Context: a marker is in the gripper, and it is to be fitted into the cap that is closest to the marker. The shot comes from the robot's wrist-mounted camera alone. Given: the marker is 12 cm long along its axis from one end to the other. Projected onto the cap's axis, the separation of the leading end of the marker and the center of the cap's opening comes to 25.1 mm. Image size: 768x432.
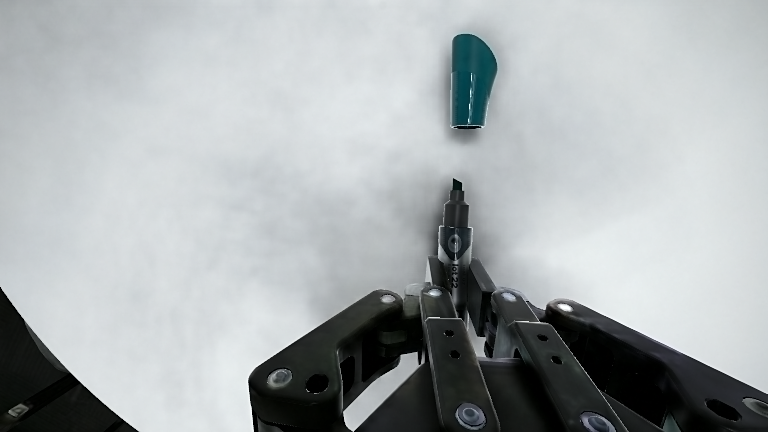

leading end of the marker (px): (456, 178)
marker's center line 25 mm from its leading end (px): (454, 228)
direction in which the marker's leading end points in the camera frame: [0.04, -1.00, -0.02]
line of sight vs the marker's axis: 84°
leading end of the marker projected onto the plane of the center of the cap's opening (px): (459, 126)
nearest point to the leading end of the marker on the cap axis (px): (464, 178)
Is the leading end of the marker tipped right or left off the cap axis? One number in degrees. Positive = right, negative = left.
-1
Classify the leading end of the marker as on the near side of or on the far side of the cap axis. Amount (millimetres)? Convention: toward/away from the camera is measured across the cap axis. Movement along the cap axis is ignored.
Can't tell exactly from this view: probably between 8.0 mm to the near side and 9.0 mm to the far side. A closer look or another angle would help.
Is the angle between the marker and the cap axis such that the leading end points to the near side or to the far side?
far side
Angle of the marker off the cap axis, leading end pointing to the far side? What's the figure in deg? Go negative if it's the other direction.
8
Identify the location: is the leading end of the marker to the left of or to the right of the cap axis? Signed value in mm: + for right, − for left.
-4.1
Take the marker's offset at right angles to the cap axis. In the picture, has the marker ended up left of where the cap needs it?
Yes
